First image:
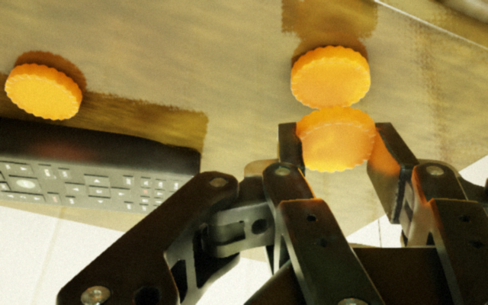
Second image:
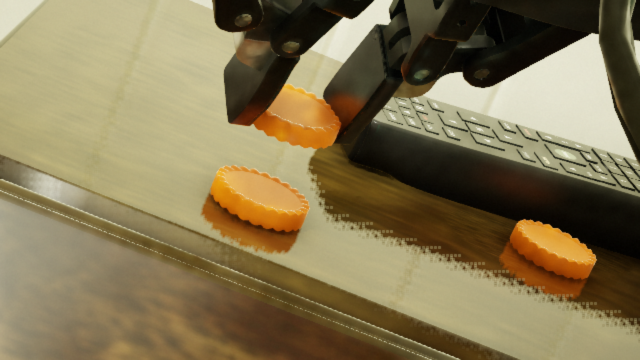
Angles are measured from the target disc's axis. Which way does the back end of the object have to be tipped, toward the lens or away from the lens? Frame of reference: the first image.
Away from the lens

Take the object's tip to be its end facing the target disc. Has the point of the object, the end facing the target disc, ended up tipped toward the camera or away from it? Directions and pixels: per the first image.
Away from it

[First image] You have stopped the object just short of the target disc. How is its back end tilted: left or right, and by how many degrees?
Right, 4°

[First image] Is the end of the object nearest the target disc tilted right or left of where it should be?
left

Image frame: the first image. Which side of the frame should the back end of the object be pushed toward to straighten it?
Left

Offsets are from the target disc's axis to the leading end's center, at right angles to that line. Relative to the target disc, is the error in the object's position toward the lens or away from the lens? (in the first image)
Away from the lens

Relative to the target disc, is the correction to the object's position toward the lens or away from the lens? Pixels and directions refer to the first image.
Toward the lens
